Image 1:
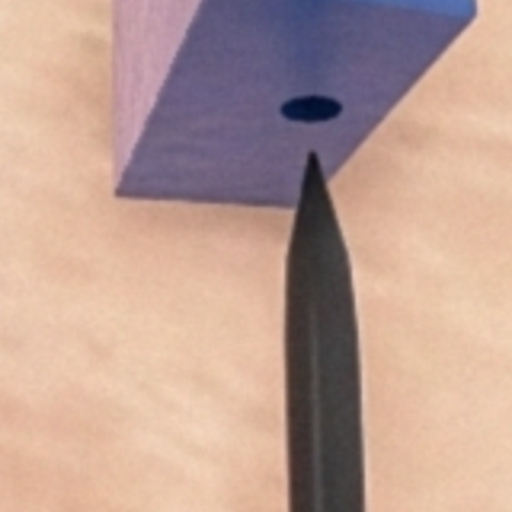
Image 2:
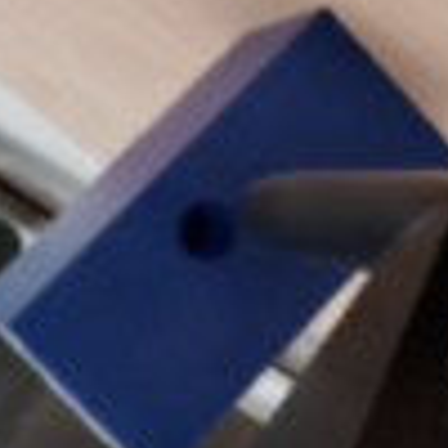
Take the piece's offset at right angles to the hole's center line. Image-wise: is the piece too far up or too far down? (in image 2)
Too far up
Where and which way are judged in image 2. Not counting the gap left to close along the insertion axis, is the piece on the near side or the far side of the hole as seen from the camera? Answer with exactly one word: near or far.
far
